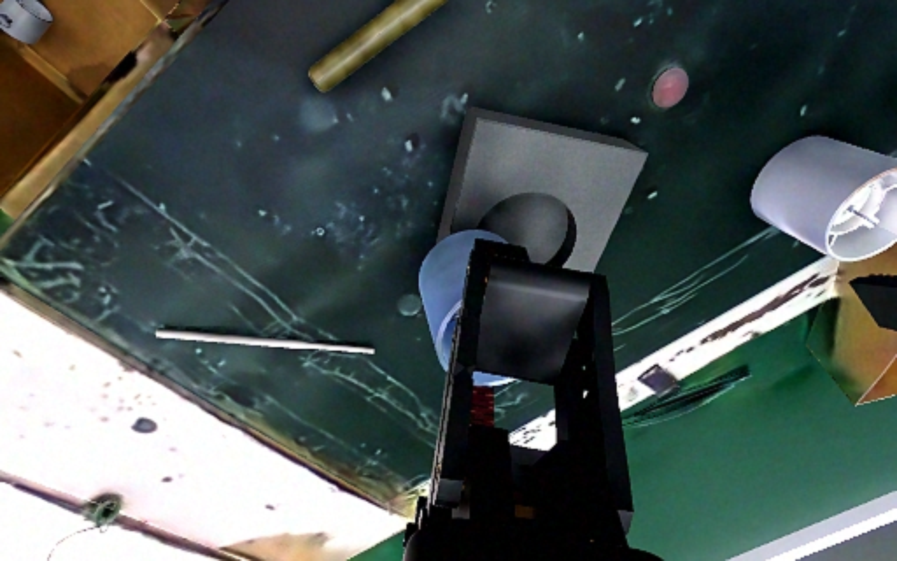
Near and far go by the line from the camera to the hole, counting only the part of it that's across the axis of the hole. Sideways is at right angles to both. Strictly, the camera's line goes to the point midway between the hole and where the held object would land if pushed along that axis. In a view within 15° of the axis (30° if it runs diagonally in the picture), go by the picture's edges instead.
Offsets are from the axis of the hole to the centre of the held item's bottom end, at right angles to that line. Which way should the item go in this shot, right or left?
It should go right.

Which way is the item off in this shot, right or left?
It's off to the left.

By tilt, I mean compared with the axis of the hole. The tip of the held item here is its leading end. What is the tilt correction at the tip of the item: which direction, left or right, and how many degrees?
Right, 5.7°

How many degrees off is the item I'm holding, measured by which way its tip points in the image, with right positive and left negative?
-5.7°
